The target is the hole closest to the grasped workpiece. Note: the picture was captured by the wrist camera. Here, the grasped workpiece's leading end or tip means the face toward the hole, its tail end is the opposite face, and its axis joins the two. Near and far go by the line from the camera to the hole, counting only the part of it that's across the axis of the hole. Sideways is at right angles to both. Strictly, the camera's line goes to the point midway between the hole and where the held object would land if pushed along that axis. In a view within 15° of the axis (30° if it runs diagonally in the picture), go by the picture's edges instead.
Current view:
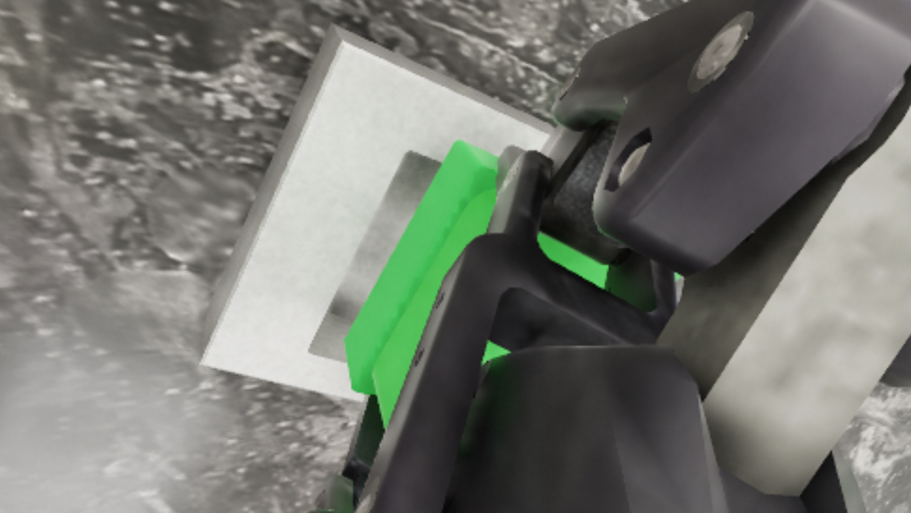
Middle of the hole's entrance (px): [408, 274]
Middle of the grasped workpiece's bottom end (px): [447, 264]
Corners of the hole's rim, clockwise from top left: [407, 148], [515, 192], [410, 379], [305, 353]
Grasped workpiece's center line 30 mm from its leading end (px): [485, 336]
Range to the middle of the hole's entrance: 16.9 cm
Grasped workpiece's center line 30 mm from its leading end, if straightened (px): [484, 335]
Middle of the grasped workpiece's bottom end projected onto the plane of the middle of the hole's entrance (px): [440, 251]
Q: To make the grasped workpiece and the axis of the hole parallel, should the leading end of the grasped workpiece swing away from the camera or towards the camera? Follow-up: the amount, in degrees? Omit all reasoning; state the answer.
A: Away, 0.6°
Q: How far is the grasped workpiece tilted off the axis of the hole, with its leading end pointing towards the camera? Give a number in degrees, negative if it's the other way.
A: 0.6
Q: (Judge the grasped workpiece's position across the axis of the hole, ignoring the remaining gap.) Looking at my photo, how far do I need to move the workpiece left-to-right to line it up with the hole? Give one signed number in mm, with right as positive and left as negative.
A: -10.5 mm
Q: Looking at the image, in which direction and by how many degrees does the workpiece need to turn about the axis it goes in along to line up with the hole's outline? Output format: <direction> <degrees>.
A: counterclockwise 1.6
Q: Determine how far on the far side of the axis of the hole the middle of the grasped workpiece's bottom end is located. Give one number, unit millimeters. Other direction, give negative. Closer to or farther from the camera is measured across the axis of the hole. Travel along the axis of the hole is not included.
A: -2.3
